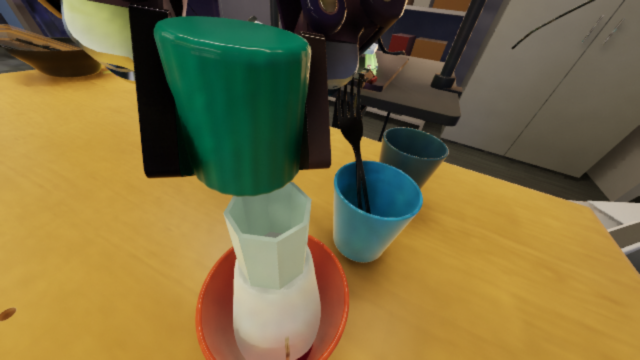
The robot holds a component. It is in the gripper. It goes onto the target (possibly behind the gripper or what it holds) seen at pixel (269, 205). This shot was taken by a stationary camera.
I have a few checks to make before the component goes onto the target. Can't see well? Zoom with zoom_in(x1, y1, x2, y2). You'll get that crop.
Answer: zoom_in(50, 0, 410, 360)
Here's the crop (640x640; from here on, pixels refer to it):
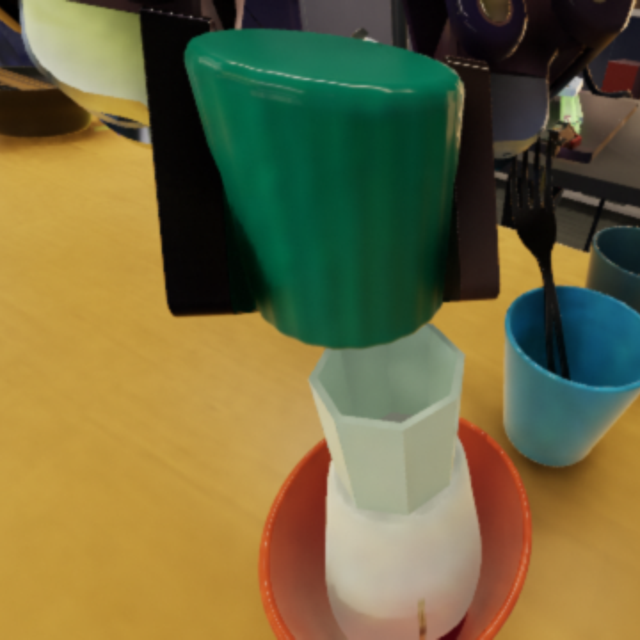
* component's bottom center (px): (356, 289)
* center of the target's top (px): (390, 365)
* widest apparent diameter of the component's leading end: 189 px
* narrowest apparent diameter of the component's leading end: 113 px
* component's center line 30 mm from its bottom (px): (342, 123)
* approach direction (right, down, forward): [-0.10, 0.76, 0.64]
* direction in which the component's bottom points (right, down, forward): [-0.15, 0.73, 0.66]
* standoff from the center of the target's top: 10 mm
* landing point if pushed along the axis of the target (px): (361, 325)
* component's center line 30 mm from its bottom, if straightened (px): (333, 119)
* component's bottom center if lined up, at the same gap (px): (388, 328)
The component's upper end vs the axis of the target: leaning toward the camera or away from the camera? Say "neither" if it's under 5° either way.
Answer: neither
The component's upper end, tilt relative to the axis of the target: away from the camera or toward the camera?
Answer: toward
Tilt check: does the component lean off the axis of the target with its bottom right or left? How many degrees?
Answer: left, 2.4°
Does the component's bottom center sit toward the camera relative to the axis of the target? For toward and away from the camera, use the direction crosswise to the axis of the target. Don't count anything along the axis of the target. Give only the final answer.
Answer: no
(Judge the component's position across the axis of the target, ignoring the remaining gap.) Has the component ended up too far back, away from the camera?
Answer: Yes
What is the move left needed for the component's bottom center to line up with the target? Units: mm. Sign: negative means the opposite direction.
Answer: -5
